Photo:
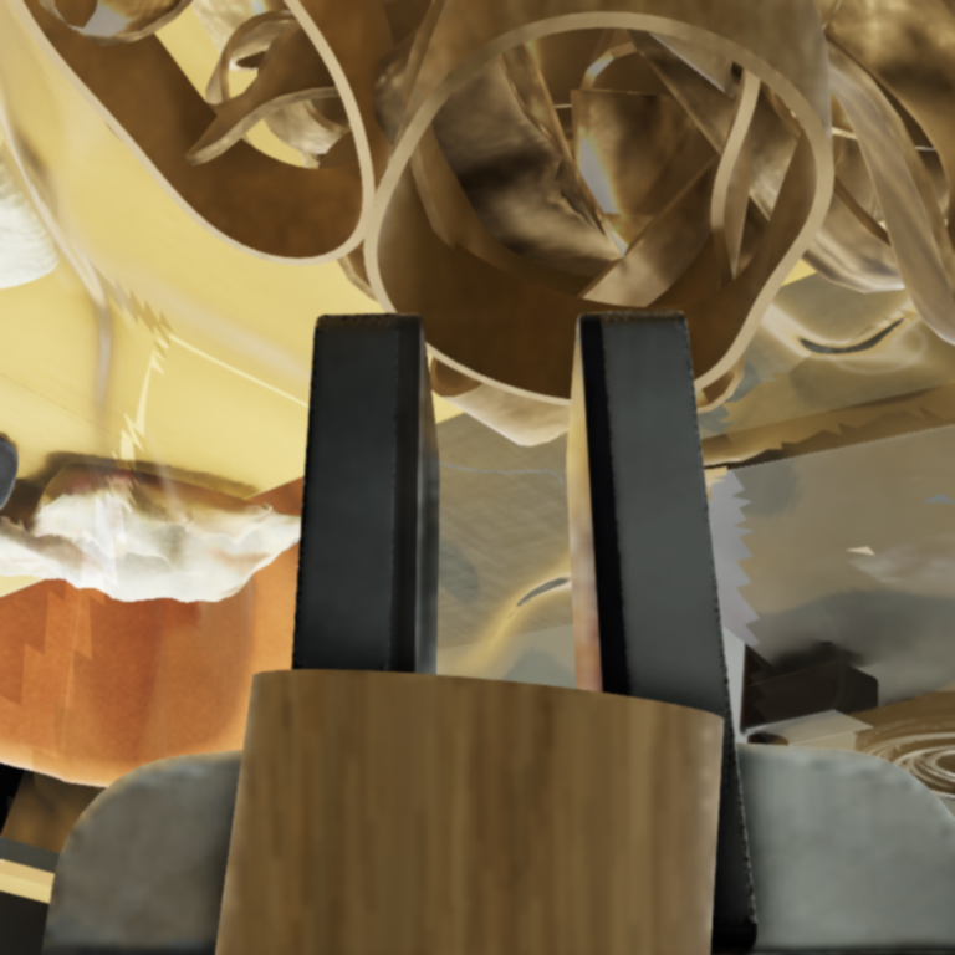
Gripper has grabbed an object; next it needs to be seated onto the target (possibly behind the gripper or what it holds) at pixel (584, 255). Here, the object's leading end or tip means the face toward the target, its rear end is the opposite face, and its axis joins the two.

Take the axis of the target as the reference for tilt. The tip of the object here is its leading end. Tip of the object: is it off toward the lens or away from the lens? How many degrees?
Toward the lens, 14°
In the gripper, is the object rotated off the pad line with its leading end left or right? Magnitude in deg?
Right, 3°
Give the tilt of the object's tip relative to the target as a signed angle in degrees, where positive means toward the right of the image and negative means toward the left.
-8°
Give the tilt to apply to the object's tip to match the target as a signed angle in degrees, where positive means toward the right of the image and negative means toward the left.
+8°
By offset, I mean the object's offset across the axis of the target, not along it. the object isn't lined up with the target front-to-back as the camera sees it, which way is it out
forward, toward the camera
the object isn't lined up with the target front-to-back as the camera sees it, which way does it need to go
back, away from the camera
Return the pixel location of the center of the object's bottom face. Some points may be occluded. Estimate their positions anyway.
[508, 712]
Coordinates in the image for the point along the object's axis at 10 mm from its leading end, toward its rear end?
[504, 904]
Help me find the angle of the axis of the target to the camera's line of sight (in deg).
50°
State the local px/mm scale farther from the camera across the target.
8.4
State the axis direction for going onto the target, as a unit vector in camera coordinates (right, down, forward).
[0.18, -0.86, 0.48]
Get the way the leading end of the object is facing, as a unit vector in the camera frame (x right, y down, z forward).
[0.03, -0.97, 0.26]
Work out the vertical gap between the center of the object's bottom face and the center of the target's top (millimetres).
40 mm
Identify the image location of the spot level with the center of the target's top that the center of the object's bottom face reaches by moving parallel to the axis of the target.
[598, 181]
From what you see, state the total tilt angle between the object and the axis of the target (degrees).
16°
